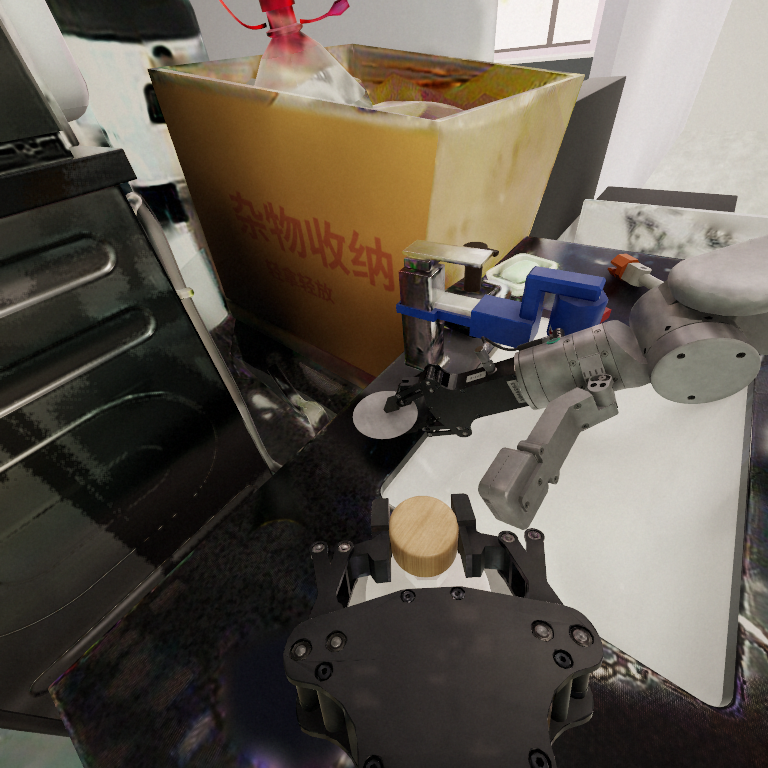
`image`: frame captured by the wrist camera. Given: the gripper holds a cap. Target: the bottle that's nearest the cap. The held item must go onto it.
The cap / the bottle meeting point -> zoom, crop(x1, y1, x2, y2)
crop(370, 490, 540, 660)
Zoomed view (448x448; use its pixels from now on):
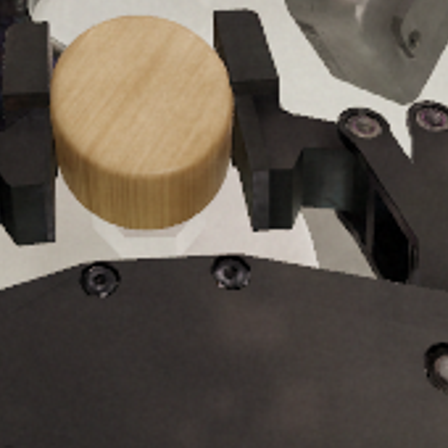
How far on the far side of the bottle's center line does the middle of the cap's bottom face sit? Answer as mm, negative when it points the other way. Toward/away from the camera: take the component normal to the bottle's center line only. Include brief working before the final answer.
Lower end at (141, 143), bottle at (146, 175)
Gap along the axis ≈ 30.5 mm
Pushed straight on, it lands at (145, 213)
Its miss has a component of 37.2 px toward the camera
Scale that way ≈ 5.3 px/mm
Offset = 37.2 / 5.3 = 7.0 mm
So: -7.0
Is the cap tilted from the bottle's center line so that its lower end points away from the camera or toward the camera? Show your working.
If it were straight, the cap would be seen about 24° from end-on
It's seen about 30° from end-on
Its upper end leans 30 - 24 = 6° away from the camera, so its lower end points toward the camera
So: toward
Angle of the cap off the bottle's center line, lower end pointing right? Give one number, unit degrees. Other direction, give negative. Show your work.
Lower end at (141, 143)
10 mm back along its center line: (140, 110)
If it were straight, that would be at (140, 116)
The difference has a component of 0.6 px right
At about 6.07 px/mm, that's 0.6 / 6.07 = 0.1 mm
Its upper end leans asin(0.1 / 10) = 1° that way, so its lower end points left
So: -1
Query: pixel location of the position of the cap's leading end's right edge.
(229, 143)
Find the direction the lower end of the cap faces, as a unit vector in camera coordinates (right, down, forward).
[0.08, 0.80, 0.59]
